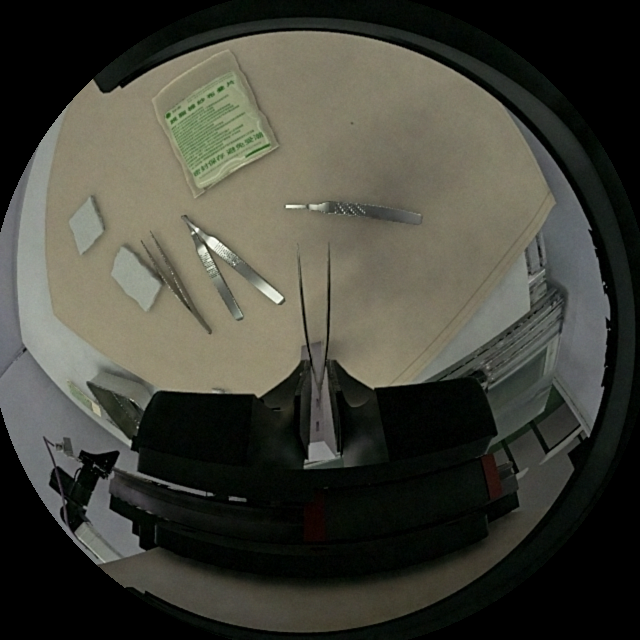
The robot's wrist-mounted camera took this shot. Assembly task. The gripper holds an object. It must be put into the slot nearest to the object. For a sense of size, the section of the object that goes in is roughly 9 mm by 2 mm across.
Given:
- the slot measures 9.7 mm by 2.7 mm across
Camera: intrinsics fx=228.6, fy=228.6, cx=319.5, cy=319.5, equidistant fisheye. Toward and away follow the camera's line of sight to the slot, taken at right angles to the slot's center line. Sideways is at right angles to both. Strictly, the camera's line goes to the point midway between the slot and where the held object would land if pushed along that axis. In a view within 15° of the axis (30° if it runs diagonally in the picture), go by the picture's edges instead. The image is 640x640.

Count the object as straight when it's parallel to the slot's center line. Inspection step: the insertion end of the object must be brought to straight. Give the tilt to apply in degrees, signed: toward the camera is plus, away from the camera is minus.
15°

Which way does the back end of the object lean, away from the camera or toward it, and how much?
Toward the camera, 15 degrees.

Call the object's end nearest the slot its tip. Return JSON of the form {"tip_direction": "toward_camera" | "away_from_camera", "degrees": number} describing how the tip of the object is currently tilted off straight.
{"tip_direction": "away_from_camera", "degrees": 15}

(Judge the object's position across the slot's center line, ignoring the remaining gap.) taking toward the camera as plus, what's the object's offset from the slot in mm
+7 mm

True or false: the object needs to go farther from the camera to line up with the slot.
True

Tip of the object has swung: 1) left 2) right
1
